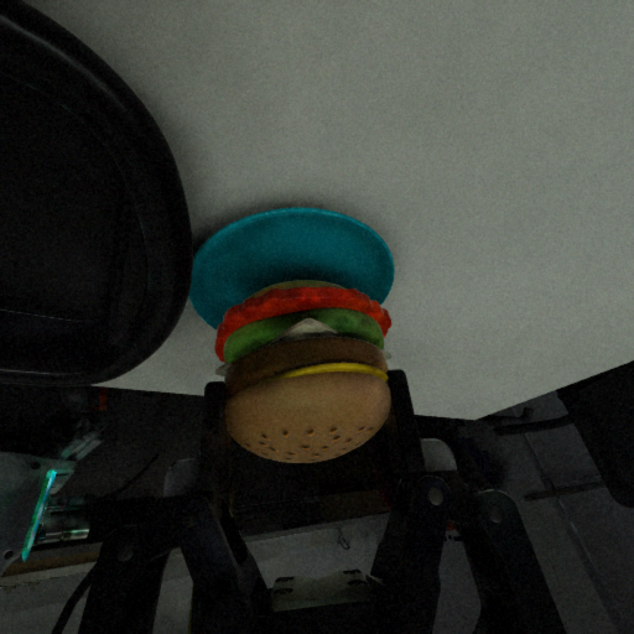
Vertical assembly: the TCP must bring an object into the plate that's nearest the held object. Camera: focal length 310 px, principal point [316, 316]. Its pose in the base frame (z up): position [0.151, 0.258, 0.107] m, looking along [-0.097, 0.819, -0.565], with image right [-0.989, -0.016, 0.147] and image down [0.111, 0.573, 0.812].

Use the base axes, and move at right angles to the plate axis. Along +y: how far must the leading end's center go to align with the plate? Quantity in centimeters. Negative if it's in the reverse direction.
-0.63

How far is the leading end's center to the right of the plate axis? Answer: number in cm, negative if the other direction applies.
-0.09

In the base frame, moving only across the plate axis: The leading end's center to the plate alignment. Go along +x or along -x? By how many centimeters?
-x, 0.06 cm

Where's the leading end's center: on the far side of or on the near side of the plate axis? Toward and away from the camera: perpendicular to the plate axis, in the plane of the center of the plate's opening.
Far side

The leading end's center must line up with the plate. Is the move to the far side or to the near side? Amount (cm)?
Near side, 0.63 cm

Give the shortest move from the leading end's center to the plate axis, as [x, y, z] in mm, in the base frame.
[-0.6, -6.3, 0.0]

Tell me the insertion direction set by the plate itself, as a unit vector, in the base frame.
[0.00, 0.00, -1.00]

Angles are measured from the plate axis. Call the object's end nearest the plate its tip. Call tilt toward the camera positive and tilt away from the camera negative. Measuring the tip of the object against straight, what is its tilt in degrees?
+5°

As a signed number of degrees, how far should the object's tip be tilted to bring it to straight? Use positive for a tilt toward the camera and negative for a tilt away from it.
-5°

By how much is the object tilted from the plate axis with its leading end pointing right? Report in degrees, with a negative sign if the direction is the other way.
1
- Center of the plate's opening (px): [294, 295]
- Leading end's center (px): [295, 315]
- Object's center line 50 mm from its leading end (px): [307, 418]
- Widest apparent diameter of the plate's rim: 198 px
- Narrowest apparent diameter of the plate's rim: 128 px
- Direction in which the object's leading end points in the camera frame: [-0.13, -0.86, 0.50]
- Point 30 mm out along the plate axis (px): [301, 347]
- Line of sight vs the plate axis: 51 degrees
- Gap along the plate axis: 0.81 cm
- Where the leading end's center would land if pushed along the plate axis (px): [293, 303]
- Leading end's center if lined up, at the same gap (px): [296, 308]
